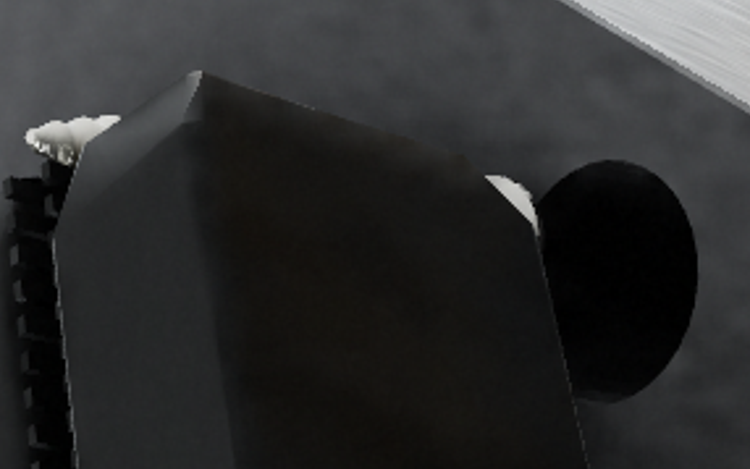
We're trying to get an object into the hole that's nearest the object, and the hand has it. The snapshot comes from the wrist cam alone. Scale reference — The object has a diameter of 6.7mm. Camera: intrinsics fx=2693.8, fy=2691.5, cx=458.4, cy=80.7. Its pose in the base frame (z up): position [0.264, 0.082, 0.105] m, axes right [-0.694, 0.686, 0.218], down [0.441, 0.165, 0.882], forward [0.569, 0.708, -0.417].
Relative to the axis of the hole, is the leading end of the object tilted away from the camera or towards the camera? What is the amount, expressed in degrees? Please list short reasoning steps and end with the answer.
If it were straight, the object would be seen about 44° from end-on
It's seen about 43° from end-on
Its rear end leans 44 - 43 = 1° towards the camera, so its leading end points away from the camera
=> away, 1°

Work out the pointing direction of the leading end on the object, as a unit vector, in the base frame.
[0.03, 1.00, 0.04]

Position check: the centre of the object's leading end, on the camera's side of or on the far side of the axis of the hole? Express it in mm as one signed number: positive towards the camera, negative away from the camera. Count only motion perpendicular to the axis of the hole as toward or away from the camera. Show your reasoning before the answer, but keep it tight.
Leading end at [488, 252], hole at [601, 281]
Gap along the axis ≈ 0.3 mm
Pushed straight in, it lands at [492, 253]
Its miss has a component of 111.4 px away from the camera
Scale that way ≈ 17.33 px/mm
Offset = 111.4 / 17.33 = 6.4 mm
=> -6.4

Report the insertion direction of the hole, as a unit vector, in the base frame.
[0.00, 1.00, 0.00]

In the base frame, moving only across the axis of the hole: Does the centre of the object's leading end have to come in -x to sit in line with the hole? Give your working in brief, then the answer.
Move down in the image ≈ 0.4 mm, along [0.52, 0.00, 0.86]
Move away from the camera ≈ -6.4 mm, along [0.86, 0.00, -0.52]
x: 0.4 × 0.52 + -6.4 × 0.86 = -5.3 mm
=> yes

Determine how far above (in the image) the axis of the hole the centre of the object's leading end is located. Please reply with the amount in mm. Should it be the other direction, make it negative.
0.4

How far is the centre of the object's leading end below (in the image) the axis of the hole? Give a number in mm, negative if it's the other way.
-0.4

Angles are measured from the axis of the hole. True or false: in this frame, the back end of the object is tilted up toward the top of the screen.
True

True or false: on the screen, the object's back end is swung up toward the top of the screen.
True
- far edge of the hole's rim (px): [512, 266]
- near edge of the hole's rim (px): [696, 298]
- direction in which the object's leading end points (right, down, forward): [0.67, 0.21, 0.71]
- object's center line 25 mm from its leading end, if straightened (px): [28, 171]
